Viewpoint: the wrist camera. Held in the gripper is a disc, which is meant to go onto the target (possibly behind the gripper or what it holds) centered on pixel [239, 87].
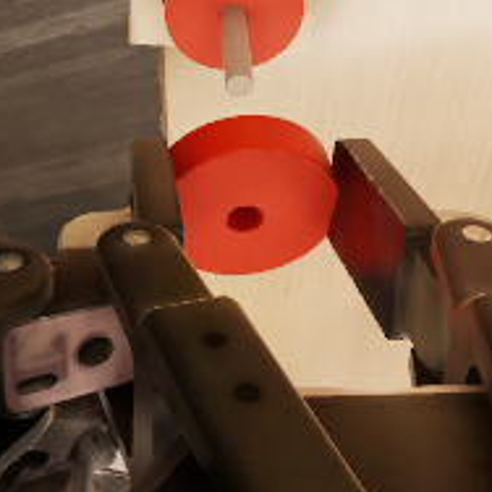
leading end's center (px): x=240, y=181
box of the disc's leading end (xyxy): [151, 113, 329, 239]
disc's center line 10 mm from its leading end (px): x=248, y=216
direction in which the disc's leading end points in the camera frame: [-0.06, -0.67, 0.74]
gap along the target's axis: 32.8 mm
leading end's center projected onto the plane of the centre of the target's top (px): x=230, y=85
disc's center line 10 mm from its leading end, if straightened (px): x=243, y=216
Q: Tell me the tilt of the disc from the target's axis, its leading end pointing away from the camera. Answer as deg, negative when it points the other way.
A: -2
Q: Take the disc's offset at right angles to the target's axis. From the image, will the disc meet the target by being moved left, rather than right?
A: No
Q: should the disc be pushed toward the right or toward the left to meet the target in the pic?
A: toward the right
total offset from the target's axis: 2.3 mm
